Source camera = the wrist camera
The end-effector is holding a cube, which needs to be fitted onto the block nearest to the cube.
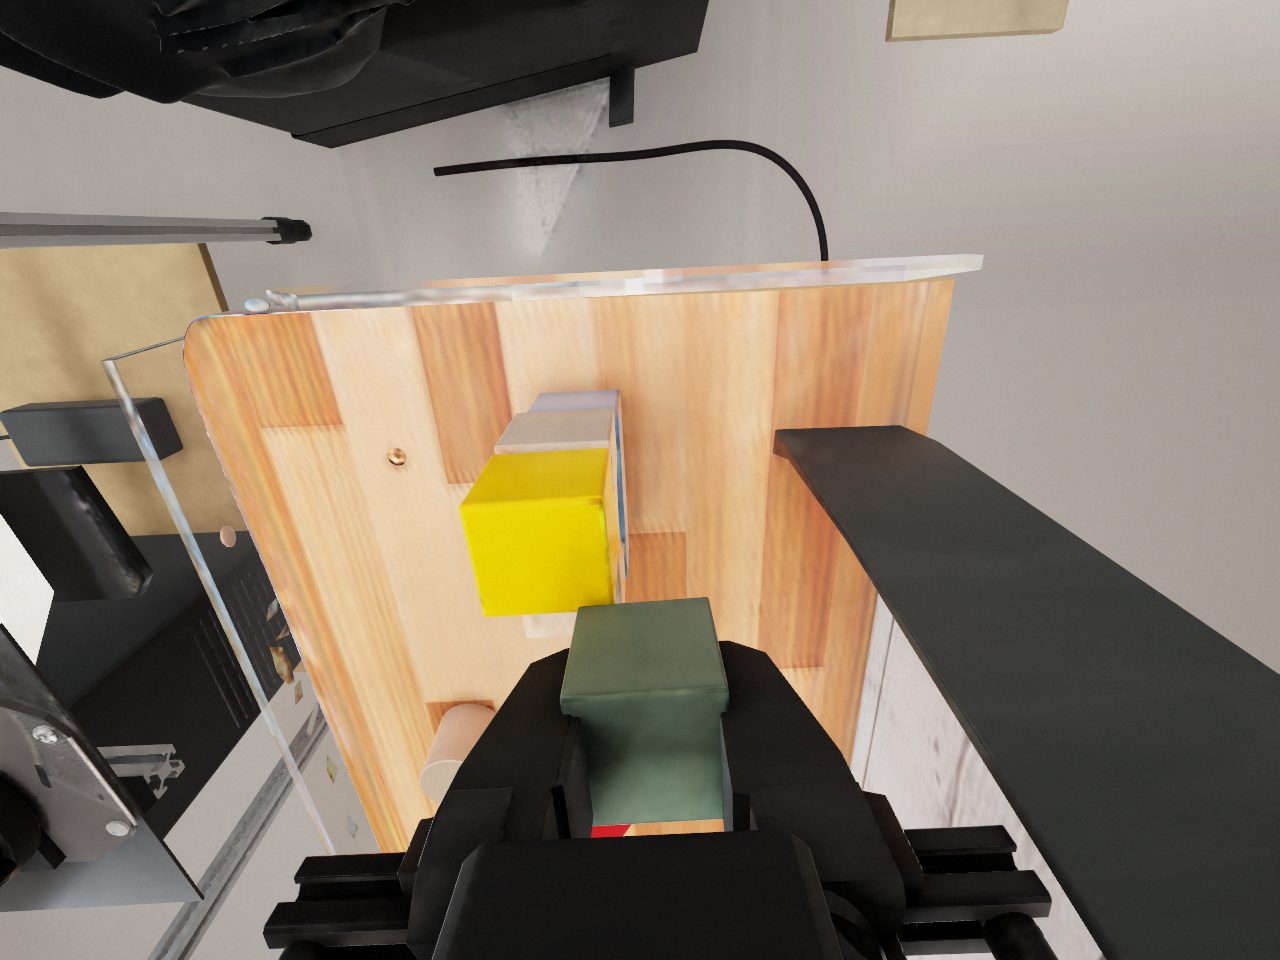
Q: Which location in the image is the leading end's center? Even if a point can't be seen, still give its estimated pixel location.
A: [648, 657]
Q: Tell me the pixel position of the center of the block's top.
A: [569, 594]
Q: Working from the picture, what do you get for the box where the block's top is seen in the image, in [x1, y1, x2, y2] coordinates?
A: [509, 544, 625, 640]
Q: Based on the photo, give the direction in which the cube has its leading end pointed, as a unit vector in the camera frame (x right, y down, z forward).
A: [0.00, -0.33, 0.94]
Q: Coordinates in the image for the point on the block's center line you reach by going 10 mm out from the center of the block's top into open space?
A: [565, 617]
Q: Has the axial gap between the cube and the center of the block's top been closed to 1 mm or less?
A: no
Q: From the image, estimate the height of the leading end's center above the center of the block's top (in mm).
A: 32 mm
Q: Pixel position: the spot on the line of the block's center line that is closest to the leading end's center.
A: [555, 679]
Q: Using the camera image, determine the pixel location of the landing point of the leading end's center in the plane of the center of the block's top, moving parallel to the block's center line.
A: [645, 575]
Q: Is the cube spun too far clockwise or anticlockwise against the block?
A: anticlockwise
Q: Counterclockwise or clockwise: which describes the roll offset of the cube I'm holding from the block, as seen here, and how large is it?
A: Counterclockwise, 2.4°.
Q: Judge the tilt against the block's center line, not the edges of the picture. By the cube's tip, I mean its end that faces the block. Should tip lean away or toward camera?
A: toward
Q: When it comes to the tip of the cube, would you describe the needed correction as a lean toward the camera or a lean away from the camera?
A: Toward
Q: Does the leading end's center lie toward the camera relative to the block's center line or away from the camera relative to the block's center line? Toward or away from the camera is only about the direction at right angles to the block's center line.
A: toward
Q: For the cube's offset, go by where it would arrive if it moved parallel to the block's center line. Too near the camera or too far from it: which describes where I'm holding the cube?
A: Too near the camera.
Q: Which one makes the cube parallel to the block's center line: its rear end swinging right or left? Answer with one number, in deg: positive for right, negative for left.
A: 1.4
